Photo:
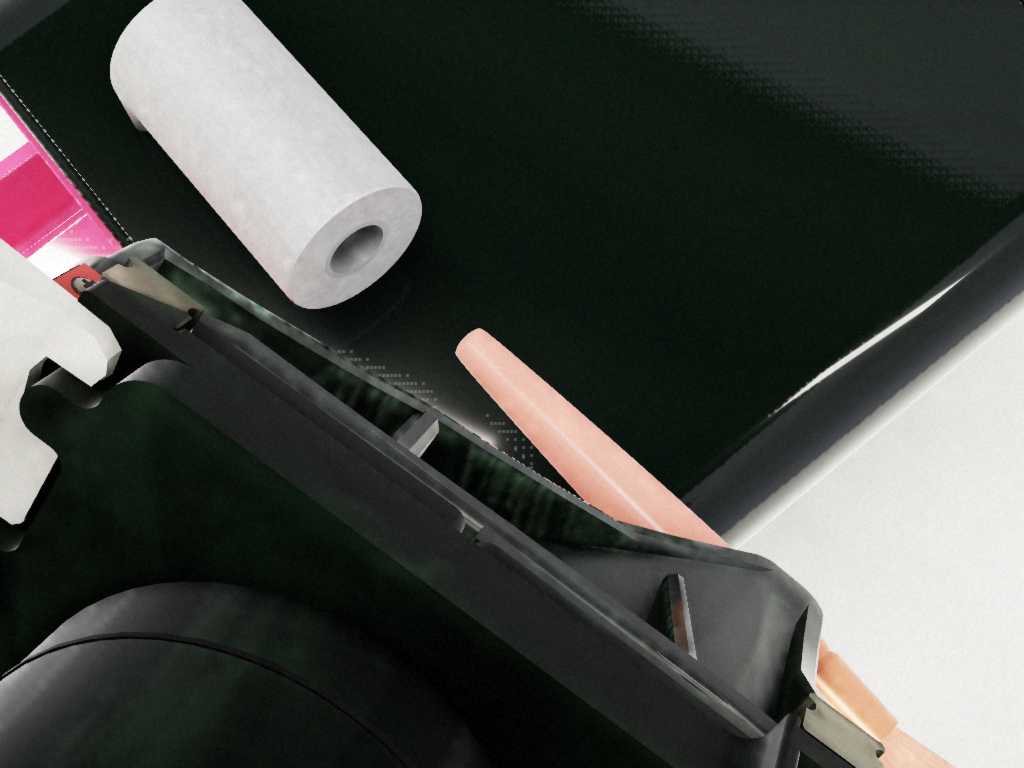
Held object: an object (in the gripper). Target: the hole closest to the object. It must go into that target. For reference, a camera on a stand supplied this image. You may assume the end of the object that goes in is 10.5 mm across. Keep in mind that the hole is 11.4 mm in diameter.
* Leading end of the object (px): [464, 338]
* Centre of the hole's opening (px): [356, 249]
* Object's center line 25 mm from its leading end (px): [568, 440]
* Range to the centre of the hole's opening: 28.0 cm
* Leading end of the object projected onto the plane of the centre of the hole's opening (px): [367, 227]
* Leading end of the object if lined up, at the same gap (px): [453, 359]

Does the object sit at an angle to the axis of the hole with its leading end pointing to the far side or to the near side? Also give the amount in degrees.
4° to the near side

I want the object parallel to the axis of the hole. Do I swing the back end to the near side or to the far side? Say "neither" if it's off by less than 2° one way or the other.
Near side

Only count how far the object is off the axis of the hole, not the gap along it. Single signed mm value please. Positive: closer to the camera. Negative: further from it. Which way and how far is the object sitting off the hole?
3.6

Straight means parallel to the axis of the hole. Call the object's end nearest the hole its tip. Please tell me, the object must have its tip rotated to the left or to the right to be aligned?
To the right.

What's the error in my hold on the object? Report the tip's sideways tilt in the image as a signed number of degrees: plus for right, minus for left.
-3°
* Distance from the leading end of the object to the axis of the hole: 5.2 mm
